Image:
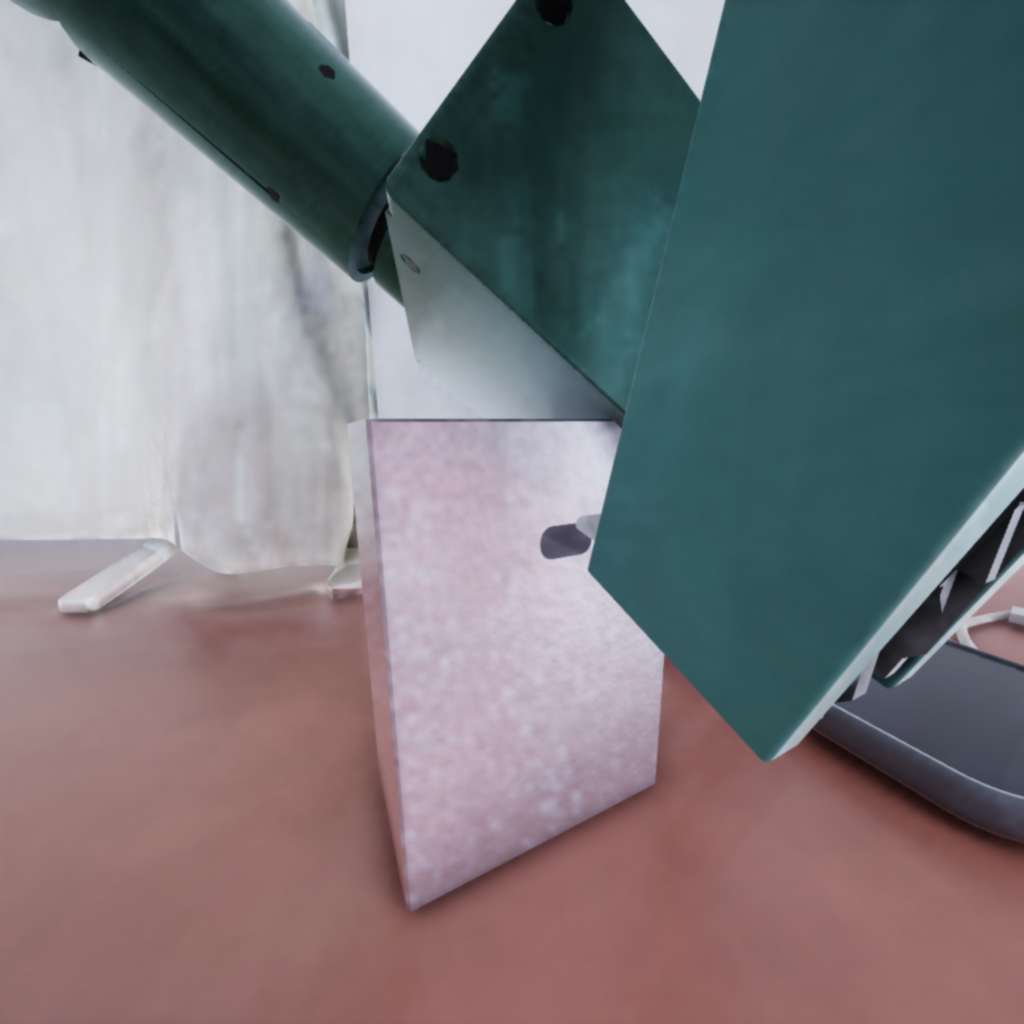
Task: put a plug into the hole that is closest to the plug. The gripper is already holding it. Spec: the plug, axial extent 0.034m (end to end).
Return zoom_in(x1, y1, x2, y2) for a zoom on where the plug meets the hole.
zoom_in(470, 390, 660, 580)
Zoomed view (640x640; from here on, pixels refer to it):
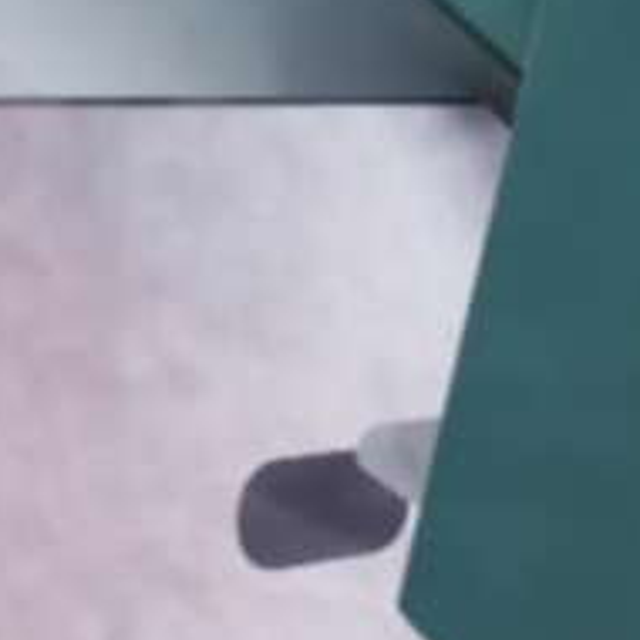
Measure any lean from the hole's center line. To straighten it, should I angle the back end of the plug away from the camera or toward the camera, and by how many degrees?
Toward the camera, 5 degrees
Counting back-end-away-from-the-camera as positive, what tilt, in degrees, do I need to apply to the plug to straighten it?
-5 degrees
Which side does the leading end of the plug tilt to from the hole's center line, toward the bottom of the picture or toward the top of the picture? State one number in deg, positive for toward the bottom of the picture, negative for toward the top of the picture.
-11
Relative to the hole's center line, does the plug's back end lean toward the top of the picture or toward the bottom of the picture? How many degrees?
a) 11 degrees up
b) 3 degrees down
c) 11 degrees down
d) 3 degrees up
c
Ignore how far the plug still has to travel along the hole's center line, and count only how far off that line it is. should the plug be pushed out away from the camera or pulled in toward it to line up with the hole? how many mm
pushed out away from the camera, 4 mm
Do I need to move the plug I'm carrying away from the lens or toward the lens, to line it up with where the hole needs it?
I need to move it away from the lens.
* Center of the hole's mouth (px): (326, 507)
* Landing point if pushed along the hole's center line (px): (303, 401)
